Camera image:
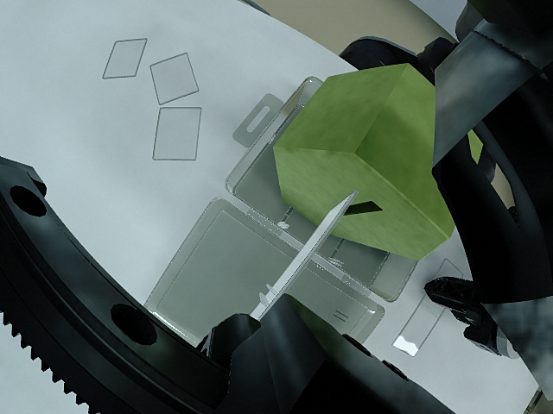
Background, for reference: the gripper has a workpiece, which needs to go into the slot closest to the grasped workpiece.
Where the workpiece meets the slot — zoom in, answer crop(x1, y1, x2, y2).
crop(220, 150, 450, 380)
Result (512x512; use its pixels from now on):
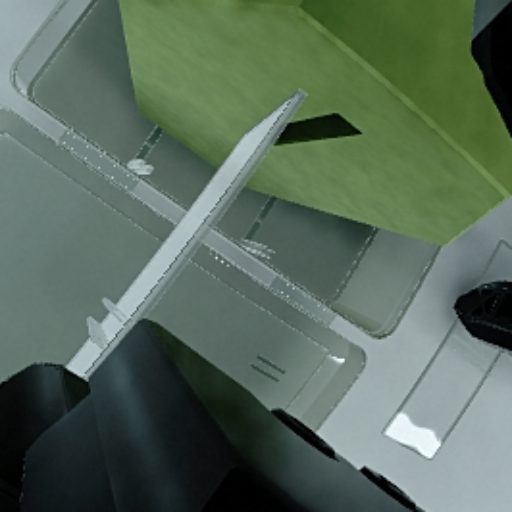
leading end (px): (270, 118)
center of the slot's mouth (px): (301, 131)
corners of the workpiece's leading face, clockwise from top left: (241, 135), (299, 87), (308, 94), (247, 140)
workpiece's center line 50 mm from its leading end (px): (127, 309)
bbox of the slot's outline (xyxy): [253, 112, 363, 145]
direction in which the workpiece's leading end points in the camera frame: [0.61, -0.76, 0.23]
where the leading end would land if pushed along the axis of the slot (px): (277, 105)
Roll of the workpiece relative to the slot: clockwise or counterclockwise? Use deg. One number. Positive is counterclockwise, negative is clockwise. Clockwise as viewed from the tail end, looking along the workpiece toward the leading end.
+8
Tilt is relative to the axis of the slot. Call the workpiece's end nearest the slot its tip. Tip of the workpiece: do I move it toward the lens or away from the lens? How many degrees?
Toward the lens, 6°
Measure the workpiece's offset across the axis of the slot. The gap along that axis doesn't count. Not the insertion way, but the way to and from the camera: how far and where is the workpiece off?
7.1 mm too close to the camera
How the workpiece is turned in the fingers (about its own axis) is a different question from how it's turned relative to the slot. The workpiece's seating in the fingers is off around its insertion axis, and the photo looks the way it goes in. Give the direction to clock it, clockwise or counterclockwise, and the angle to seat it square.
clockwise, 8°
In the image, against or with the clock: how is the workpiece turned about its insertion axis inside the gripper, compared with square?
against the clock
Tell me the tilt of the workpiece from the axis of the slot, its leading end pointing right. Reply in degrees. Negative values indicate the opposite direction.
+3
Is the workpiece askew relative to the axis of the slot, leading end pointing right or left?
right
